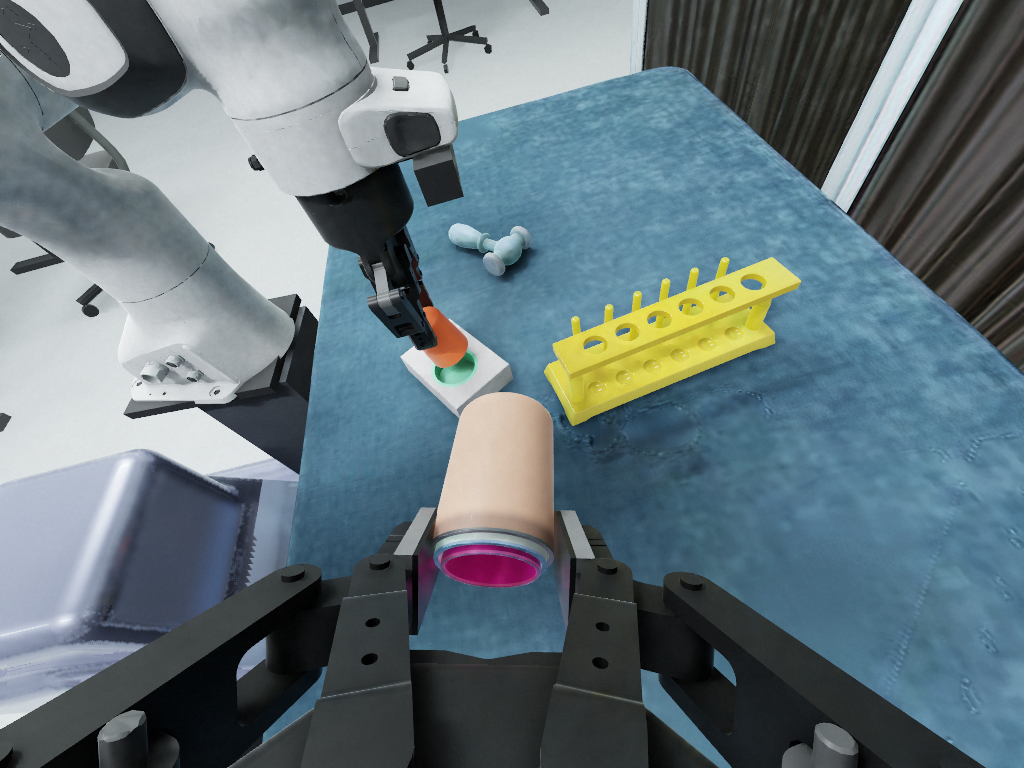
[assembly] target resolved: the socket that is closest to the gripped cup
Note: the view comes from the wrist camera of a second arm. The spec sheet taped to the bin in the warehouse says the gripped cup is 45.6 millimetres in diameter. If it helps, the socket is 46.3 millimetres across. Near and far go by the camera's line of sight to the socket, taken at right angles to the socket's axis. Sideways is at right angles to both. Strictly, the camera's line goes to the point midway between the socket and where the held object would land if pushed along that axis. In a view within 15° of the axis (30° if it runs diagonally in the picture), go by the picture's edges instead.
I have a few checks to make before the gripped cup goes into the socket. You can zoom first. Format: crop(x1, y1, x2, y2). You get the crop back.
crop(380, 310, 480, 410)
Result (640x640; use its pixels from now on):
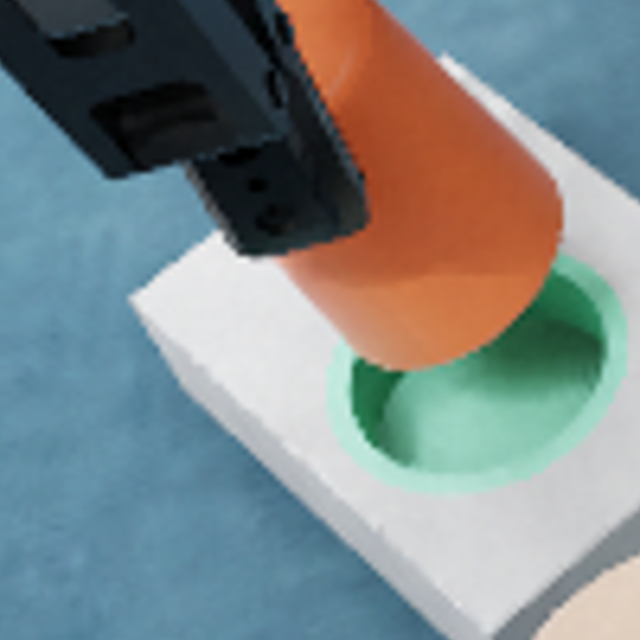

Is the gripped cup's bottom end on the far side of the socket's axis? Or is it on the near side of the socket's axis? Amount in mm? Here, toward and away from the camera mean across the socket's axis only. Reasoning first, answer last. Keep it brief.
Lower end at [448, 256], socket at [476, 365]
Gap along the axis ≈ 17.1 mm
Pushed straight in, it lands at [476, 317]
Its miss has a component of 43.4 px to the far side
Scale that way ≈ 4.32 px/mm
Offset = 43.4 / 4.32 = 10.0 mm
Final answer: Far side, 10.0 mm

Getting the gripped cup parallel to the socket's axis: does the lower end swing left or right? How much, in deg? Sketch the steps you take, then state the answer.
Lower end at [448, 256]
20 mm back along its center line: [384, 191]
If it were straight, that would be at [413, 181]
The difference has a component of 30.3 px left
At about 6.08 px/mm, that's 30.3 / 6.08 = 5.0 mm
Its rear end leans asin(5.0 / 20) = 14° that way, so its lower end points right
Final answer: Left, 14°
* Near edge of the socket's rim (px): [520, 459]
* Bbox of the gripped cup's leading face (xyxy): [335, 147, 565, 370]
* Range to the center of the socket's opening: 47.6 cm
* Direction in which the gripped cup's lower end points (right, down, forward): [0.41, 0.48, 0.77]
